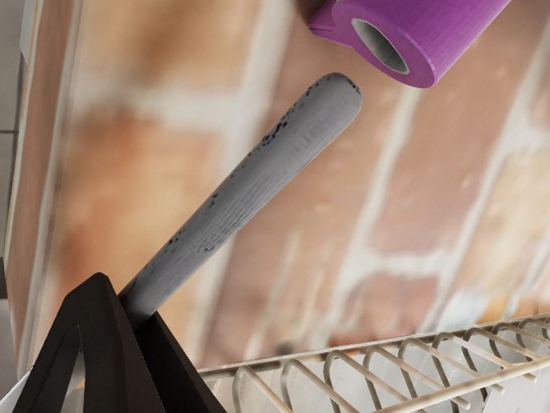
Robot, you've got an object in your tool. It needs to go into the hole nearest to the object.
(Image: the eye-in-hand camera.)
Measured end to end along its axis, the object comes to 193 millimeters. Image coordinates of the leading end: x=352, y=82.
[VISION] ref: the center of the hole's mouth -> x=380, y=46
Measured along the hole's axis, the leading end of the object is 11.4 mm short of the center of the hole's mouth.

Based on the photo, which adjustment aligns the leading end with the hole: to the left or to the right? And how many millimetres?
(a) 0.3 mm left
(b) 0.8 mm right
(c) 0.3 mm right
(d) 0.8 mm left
d
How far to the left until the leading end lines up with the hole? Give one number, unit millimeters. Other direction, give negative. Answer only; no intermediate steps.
0.8
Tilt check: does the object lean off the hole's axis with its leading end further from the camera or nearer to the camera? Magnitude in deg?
7 degrees nearer
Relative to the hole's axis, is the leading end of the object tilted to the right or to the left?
Right
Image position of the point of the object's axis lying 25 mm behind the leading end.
x=282, y=153
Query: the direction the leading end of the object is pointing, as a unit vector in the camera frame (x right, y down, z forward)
[0.68, -0.72, -0.12]
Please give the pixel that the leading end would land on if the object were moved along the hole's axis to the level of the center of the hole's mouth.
x=382, y=48
